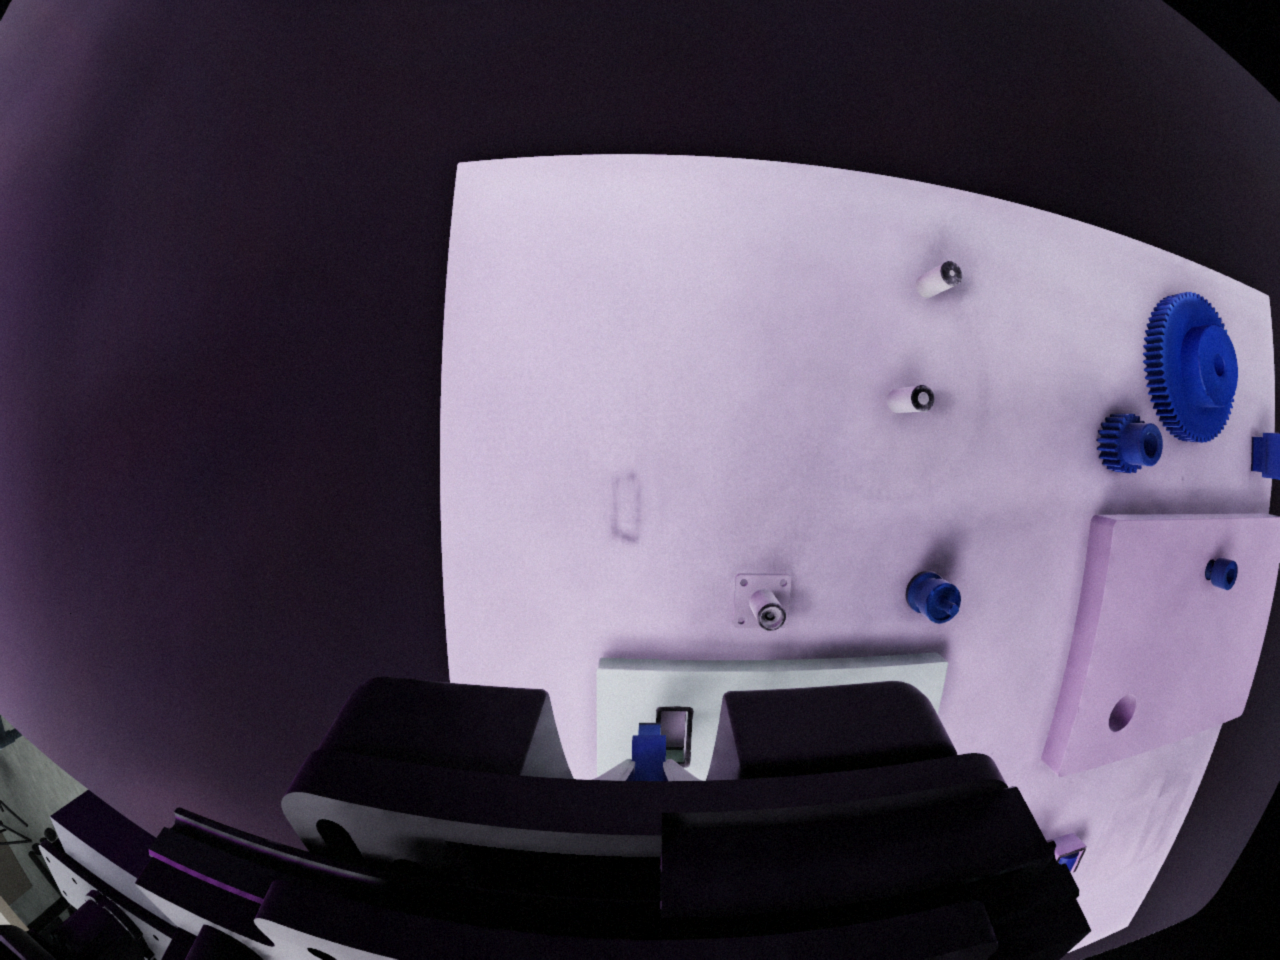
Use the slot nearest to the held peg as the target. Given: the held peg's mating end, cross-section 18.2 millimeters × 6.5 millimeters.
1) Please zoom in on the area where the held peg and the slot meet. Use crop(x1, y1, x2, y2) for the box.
crop(590, 680, 720, 810)
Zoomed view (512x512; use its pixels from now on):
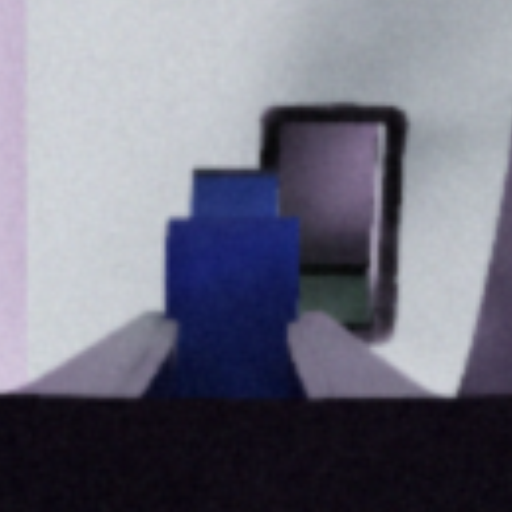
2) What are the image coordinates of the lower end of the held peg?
x=237, y=263
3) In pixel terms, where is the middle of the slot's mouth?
x=328, y=228
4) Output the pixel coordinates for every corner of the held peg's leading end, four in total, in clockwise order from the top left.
x=192, y=167, x=279, y=167, x=279, y=354, x=196, y=354
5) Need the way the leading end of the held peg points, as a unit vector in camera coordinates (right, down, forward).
[0.03, -0.16, 0.99]
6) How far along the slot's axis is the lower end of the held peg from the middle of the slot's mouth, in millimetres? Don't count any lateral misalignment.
9.7 mm
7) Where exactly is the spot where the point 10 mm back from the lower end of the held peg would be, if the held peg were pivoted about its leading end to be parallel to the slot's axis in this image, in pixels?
x=236, y=333
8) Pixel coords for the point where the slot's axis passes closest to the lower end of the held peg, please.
x=331, y=291
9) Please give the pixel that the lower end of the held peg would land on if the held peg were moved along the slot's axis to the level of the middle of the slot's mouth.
x=237, y=202
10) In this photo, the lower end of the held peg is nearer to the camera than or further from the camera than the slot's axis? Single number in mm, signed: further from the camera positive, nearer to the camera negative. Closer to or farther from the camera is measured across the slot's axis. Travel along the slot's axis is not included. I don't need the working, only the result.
-2.8
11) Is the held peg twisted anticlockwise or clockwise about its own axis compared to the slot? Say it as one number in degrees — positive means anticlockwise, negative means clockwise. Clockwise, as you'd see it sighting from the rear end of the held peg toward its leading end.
2
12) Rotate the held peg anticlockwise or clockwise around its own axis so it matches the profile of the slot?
Clockwise
